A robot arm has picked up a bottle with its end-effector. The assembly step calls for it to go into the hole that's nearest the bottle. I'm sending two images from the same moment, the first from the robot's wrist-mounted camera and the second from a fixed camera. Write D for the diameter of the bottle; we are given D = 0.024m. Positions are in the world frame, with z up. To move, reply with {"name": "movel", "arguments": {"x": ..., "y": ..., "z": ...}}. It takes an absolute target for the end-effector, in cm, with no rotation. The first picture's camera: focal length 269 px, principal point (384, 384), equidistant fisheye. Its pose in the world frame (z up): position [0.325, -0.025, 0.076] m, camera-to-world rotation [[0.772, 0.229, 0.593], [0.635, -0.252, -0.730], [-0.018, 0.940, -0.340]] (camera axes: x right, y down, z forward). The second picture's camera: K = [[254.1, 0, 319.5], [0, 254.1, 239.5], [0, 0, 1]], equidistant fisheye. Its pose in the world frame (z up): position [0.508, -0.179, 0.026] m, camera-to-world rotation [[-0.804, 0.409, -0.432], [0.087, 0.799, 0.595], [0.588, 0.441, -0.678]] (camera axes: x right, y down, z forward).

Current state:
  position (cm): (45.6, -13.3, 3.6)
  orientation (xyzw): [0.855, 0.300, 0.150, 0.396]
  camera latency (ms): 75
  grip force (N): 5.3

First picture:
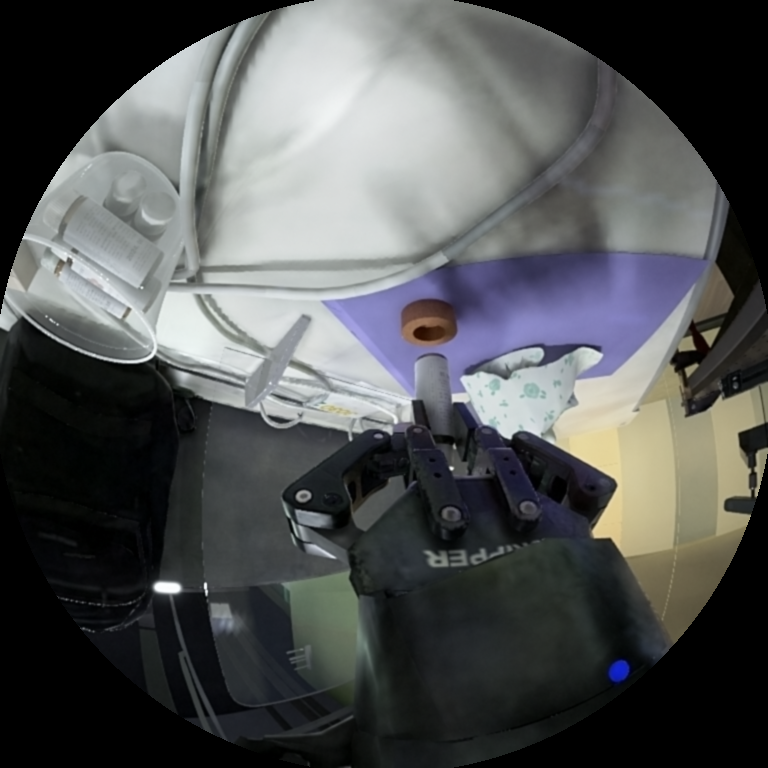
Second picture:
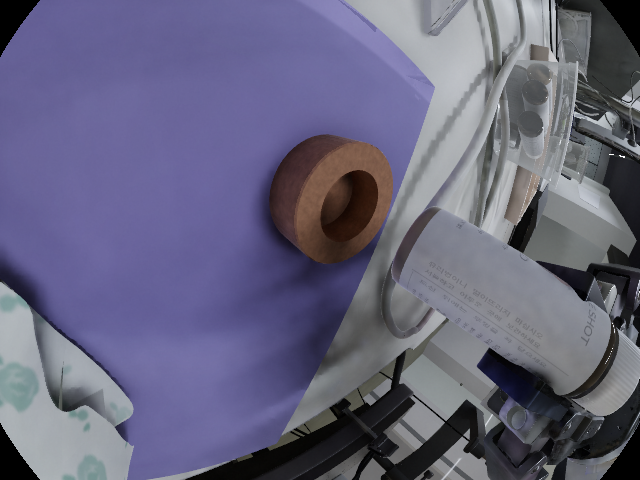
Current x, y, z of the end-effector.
(45.6, -13.3, 3.6)

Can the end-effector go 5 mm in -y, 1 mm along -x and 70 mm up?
{"name": "movel", "arguments": {"x": 45.5, "y": -13.8, "z": 10.6}}
